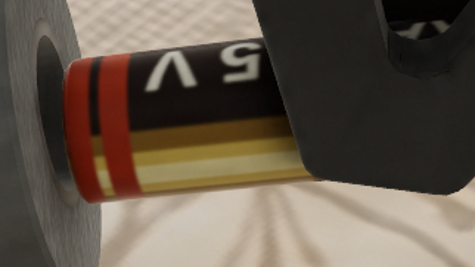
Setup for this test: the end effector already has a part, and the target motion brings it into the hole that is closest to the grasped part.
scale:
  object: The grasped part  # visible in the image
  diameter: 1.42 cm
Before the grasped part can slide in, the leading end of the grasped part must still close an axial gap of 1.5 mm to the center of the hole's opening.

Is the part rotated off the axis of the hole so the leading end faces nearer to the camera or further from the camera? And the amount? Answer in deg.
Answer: 0°

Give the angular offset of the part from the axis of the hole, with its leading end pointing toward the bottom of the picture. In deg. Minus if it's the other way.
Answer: -3

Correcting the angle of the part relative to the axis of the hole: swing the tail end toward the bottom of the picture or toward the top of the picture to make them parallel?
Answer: up

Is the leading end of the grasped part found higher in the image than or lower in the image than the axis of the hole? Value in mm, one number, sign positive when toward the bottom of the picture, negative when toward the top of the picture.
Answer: 2

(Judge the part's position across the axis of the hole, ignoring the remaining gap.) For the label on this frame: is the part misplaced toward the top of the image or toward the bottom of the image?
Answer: Bottom

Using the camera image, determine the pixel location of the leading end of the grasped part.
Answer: [75, 132]

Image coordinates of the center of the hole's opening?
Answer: [57, 113]

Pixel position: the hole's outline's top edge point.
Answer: [44, 35]

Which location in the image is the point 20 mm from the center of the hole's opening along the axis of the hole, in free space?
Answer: [259, 79]

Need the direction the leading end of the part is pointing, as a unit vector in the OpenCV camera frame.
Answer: [-0.97, 0.08, 0.22]

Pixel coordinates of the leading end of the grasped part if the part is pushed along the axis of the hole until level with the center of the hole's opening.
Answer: [60, 135]

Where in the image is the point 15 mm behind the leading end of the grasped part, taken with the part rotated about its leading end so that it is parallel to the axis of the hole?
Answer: [226, 108]

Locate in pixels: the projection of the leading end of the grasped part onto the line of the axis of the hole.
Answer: [71, 110]
